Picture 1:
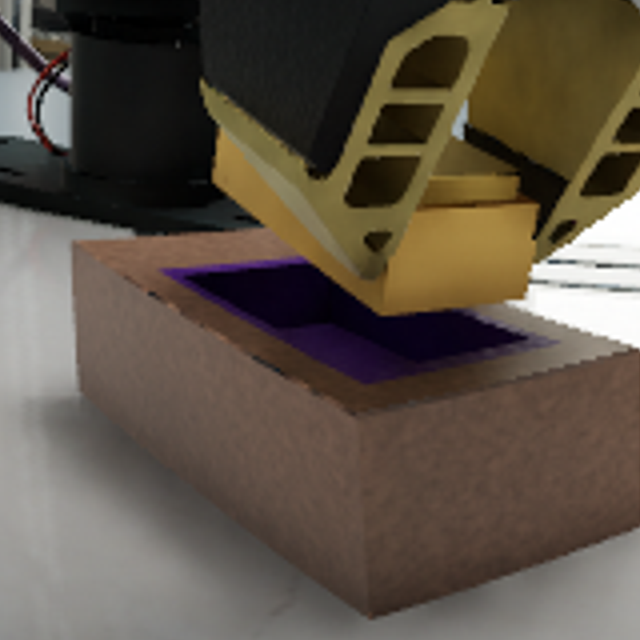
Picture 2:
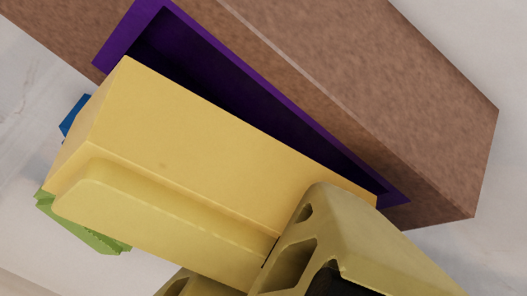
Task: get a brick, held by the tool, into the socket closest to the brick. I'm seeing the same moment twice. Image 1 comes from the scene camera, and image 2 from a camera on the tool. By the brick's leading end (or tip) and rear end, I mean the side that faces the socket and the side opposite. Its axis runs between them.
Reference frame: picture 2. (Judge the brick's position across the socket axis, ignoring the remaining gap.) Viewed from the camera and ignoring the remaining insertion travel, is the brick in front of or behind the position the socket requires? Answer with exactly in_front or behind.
in_front
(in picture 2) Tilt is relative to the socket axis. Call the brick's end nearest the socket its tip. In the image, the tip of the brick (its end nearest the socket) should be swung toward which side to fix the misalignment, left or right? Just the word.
right
